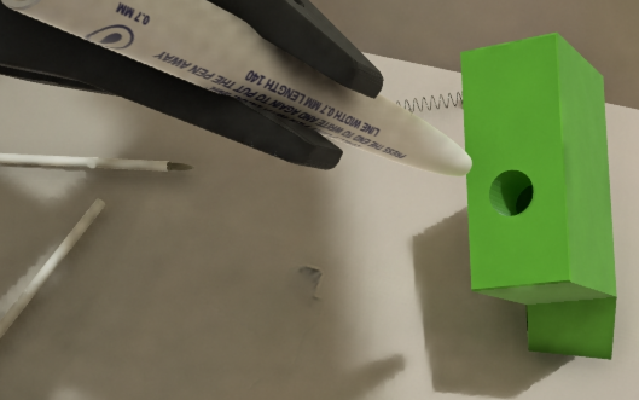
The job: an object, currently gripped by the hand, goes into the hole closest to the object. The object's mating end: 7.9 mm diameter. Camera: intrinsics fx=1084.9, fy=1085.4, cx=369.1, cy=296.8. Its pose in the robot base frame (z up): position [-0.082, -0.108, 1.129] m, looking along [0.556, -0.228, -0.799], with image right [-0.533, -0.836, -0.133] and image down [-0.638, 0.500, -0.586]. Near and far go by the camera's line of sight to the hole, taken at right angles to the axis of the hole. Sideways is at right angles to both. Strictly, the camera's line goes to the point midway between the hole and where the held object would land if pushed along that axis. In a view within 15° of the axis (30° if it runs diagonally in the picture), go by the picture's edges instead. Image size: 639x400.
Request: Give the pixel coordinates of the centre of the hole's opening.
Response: x=511, y=193

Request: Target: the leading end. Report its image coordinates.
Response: x=461, y=165

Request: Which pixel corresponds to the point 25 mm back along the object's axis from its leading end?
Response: x=397, y=134

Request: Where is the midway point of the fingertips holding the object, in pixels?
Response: x=347, y=123

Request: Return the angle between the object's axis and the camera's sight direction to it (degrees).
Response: 29 degrees

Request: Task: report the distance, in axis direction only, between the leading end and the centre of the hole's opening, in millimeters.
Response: 23 mm

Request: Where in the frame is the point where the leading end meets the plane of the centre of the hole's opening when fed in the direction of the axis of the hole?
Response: x=505, y=186

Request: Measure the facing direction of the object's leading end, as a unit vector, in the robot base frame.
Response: [0.14, -0.57, -0.81]

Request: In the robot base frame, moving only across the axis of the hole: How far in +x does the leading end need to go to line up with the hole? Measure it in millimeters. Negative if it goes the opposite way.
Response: -2

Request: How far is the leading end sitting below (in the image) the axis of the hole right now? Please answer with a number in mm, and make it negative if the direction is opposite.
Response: -1

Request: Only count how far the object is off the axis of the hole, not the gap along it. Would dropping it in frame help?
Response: Yes

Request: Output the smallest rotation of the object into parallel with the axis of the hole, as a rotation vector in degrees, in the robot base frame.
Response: [1, -2, 2]

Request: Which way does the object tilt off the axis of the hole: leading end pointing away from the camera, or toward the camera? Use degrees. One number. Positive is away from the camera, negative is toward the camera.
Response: -3

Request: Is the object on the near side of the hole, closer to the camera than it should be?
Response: No

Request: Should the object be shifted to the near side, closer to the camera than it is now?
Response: Yes
